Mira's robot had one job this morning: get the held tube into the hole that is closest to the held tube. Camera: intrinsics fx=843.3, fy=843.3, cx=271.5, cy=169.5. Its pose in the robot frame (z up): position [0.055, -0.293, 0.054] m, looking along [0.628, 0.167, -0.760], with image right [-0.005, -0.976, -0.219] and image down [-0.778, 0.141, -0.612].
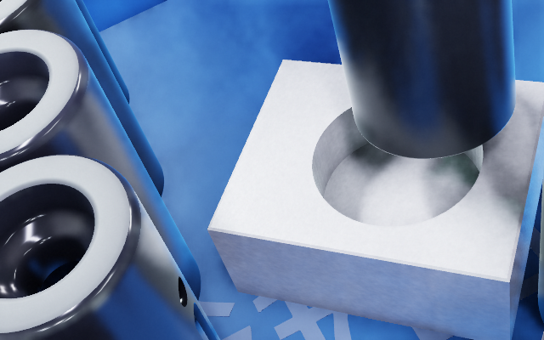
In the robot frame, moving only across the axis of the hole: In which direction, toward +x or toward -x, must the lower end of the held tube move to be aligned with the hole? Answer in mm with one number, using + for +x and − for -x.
-12
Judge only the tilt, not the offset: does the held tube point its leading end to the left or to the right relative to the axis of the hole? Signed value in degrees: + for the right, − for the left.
0.9
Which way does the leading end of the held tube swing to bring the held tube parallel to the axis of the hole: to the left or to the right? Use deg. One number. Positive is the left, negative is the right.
0.9
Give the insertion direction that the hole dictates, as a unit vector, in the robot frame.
[0.00, 0.00, -1.00]
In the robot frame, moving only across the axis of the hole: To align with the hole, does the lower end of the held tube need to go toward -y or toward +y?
+y
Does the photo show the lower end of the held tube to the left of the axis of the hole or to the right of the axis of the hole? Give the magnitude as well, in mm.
Right, 14 mm
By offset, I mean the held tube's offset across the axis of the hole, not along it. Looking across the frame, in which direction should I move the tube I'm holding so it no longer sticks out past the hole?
To the left.
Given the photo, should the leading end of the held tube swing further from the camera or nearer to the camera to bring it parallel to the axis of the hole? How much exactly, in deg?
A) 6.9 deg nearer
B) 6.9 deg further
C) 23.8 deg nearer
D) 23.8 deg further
B
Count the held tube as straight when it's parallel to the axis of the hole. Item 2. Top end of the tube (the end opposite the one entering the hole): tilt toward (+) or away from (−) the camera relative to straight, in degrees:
-6.9°
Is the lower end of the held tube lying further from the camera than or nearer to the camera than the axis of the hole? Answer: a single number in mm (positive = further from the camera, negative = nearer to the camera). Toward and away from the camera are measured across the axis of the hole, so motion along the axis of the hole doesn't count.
12
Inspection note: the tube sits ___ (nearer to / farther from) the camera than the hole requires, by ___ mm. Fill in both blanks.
Farther from, 12 mm
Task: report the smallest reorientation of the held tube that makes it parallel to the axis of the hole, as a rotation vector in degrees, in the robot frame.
[1, -7, 0]
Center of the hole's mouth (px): (395, 156)
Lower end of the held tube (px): (433, 104)
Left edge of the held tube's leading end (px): (354, 117)
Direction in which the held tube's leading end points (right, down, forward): [0.23, 0.70, 0.68]
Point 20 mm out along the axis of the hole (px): (388, 115)
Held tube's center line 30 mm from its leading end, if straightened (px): (426, 37)
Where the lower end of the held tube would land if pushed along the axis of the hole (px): (435, 121)
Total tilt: 7.0 deg
